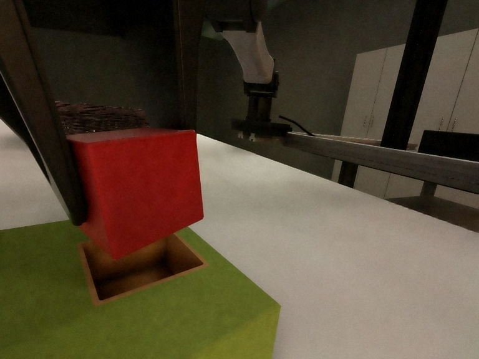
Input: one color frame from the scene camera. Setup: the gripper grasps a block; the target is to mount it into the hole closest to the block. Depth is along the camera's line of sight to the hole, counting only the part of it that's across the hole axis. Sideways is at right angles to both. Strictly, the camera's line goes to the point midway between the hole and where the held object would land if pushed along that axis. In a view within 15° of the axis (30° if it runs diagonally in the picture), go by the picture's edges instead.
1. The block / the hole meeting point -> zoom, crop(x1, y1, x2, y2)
crop(10, 89, 280, 359)
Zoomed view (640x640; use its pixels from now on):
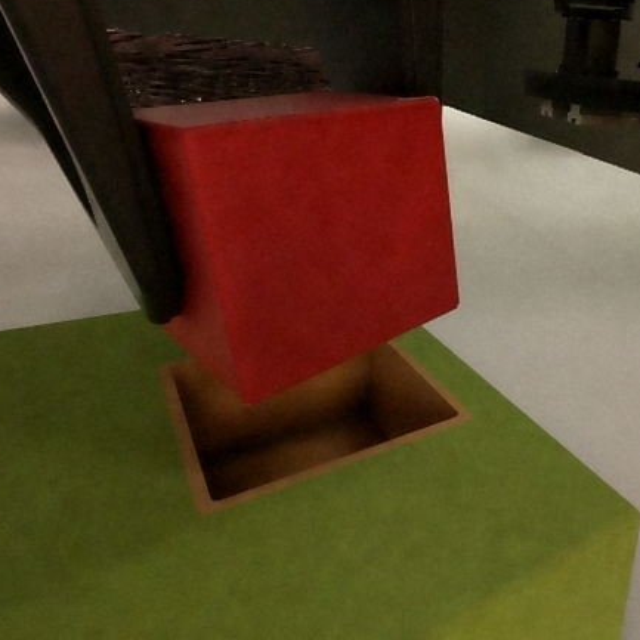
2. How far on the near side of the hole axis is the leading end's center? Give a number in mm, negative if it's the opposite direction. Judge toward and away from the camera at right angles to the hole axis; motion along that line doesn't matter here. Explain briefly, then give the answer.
Leading end at (310,317), hole at (311,390)
Gap along the axis ≈ 11.1 mm
Pushed straight in, it lands at (310,389)
Its miss has a component of 0.9 px to the far side
Scale that way ≈ 3.88 px/mm
Offset = 0.9 / 3.88 = 0.2 mm
Final answer: -0.2
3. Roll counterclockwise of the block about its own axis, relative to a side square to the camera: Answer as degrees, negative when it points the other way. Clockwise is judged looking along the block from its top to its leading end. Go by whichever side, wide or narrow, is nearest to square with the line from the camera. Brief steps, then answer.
Across its leading end, its midline runs from (194,363) to (399,282)
Square to the camera, that would run from (189,344) to (414,294)
So it's rolled about 23° counterclockwise
Final answer: 23
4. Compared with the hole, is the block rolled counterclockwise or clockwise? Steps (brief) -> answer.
Across its leading end, its midline runs from (194,363) to (399,282)
Matched to the hole, that would run from (189,355) to (407,286)
So it's rolled about 10° counterclockwise
Final answer: Counterclockwise
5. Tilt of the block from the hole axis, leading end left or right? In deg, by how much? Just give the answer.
9° right
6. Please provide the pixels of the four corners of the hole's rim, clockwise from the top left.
(169,367), (369,324), (461,415), (212,503)
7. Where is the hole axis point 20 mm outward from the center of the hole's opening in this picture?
(312,255)
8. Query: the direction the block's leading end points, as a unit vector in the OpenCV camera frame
[0.04, 0.96, 0.29]
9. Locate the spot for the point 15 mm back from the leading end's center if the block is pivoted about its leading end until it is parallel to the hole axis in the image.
(310,210)
